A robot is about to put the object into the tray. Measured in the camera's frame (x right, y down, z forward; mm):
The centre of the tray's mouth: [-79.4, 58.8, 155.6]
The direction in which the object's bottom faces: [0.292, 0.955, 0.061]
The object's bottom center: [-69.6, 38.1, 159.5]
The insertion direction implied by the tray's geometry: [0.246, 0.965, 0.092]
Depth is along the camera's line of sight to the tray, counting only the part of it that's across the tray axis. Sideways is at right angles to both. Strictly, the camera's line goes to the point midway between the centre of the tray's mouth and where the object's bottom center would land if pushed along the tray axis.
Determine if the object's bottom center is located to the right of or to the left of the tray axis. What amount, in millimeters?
16 mm right
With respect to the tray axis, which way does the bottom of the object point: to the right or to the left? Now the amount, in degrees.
1.5° right
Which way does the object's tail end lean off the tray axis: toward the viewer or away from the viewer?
away
